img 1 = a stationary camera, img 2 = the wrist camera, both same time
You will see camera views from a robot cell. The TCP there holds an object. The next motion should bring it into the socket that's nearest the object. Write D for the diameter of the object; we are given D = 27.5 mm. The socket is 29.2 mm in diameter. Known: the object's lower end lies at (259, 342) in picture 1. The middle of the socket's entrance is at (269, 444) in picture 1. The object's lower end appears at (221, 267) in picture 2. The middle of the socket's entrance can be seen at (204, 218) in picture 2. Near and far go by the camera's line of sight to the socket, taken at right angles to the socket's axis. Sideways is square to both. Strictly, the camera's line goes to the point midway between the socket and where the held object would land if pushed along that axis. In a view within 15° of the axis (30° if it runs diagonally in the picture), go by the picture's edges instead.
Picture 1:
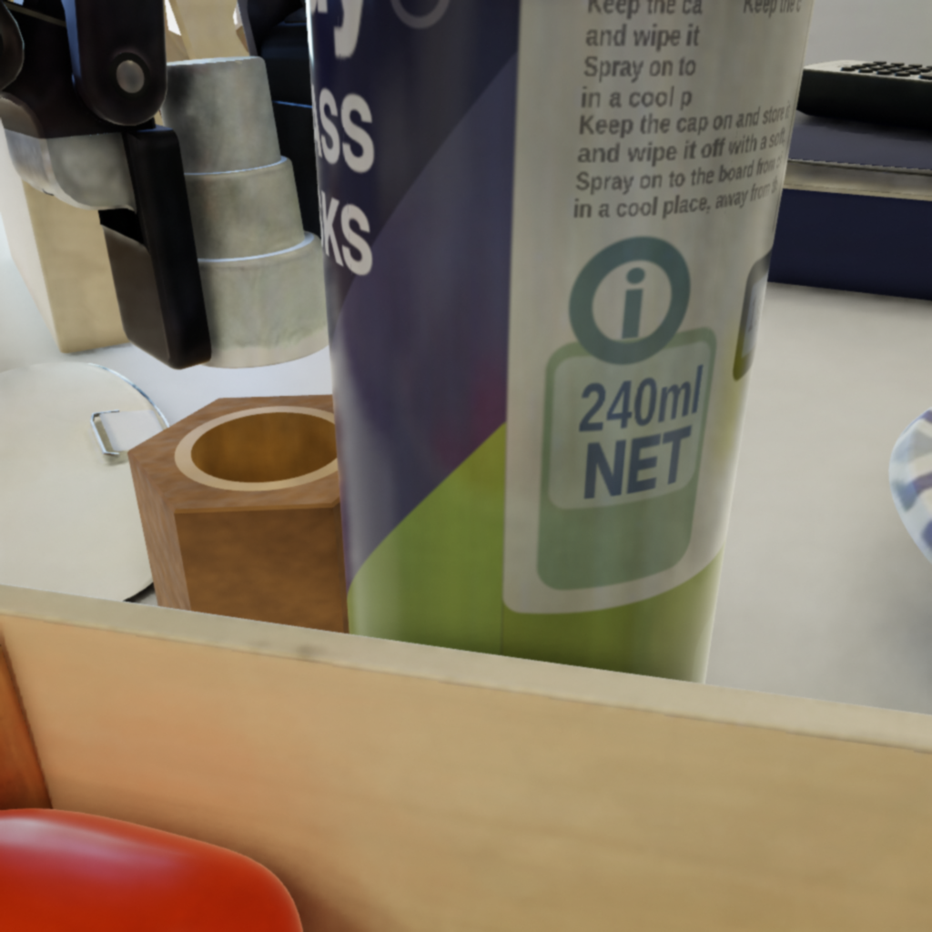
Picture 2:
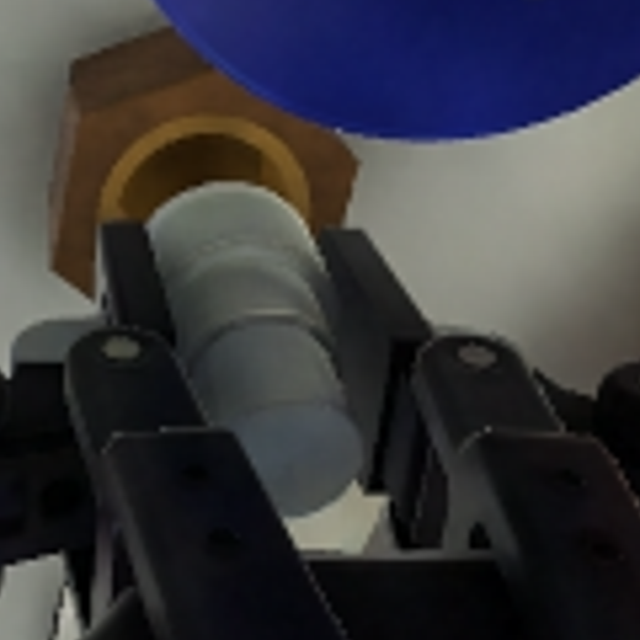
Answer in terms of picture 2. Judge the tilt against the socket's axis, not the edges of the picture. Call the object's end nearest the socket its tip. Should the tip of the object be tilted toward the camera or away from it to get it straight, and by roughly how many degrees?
Away from the camera, 4°
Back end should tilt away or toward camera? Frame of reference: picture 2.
toward
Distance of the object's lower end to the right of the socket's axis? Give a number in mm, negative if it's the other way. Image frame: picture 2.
-0.1
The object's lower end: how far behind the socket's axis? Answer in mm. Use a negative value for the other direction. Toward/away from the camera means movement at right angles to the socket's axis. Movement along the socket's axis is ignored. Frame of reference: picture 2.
-0.5
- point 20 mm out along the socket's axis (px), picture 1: (257, 346)
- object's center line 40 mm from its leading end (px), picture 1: (221, 106)
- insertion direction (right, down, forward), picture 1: [0.00, 0.88, 0.48]
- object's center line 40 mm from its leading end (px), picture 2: (272, 422)
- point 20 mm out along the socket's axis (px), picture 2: (221, 267)
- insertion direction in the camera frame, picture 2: [-0.06, -0.39, 0.92]
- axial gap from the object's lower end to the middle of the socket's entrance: 20.8 mm
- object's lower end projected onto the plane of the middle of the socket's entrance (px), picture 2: (202, 216)
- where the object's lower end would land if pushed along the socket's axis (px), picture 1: (271, 445)
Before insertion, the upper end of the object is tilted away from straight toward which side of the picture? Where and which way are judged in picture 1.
Left
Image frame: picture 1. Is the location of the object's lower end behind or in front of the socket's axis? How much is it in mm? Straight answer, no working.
in front, 0.3 mm
